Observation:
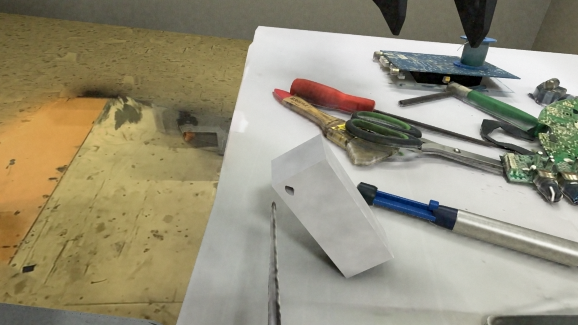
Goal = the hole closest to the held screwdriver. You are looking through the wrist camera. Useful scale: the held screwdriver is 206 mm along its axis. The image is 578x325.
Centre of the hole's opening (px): [290, 190]
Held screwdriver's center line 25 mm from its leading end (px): [273, 234]
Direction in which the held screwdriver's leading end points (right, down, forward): [-0.03, -0.51, 0.86]
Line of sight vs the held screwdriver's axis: 36°
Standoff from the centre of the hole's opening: 10.2 mm
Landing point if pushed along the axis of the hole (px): [273, 190]

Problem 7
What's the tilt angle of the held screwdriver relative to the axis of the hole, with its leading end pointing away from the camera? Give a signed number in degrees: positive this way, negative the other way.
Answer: 3

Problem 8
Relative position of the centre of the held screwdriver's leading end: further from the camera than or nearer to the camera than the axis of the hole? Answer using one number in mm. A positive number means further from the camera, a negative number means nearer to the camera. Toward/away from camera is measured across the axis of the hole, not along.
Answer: -0.6
